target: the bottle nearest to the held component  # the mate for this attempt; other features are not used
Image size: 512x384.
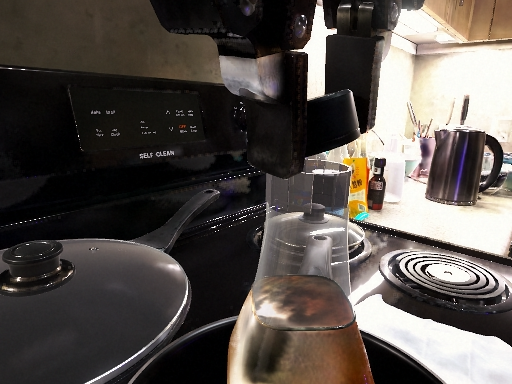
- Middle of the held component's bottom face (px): (310, 150)
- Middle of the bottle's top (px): (309, 165)
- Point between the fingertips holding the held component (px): (314, 147)
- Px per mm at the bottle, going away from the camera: 0.4
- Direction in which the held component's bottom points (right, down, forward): [0.26, 0.94, 0.24]
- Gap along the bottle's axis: 6.2 mm
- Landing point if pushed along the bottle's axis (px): (309, 165)
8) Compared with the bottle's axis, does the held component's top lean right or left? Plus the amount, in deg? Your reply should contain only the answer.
Left, 17°
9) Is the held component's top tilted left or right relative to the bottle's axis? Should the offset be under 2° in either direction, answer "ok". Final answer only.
Left
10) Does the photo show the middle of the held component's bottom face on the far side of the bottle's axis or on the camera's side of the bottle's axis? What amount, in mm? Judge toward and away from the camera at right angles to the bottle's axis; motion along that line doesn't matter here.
Hard to tell from this view: somewhere between 2.0 mm to the camera's side and 9.0 mm to the far side. A closer look or another angle would help.
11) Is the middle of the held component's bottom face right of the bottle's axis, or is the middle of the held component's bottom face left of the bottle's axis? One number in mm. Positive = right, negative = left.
0.2
